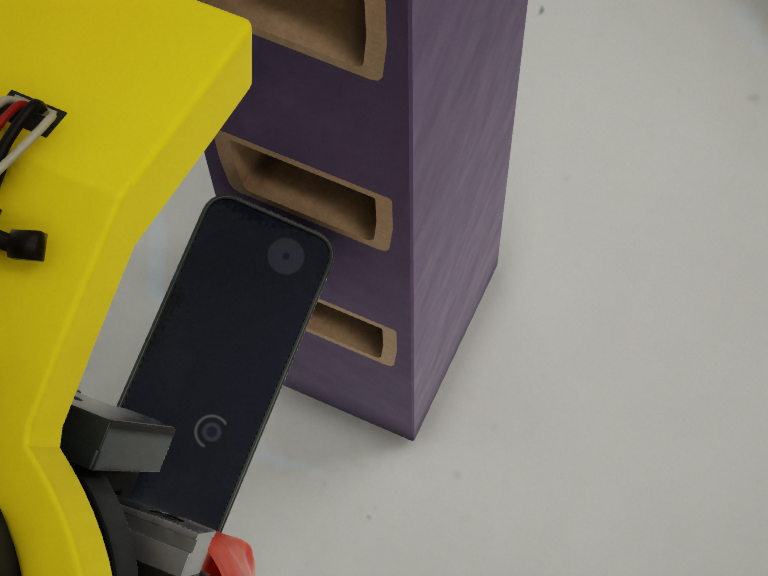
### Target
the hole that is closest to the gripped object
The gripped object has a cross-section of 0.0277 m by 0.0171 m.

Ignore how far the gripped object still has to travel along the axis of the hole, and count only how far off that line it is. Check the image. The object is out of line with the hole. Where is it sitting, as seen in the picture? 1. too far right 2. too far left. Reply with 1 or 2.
2
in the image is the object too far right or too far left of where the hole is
too far left
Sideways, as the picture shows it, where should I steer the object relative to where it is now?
Further right
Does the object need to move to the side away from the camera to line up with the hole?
No
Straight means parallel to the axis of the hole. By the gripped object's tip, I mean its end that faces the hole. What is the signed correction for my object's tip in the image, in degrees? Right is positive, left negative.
5°
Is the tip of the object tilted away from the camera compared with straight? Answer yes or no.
no
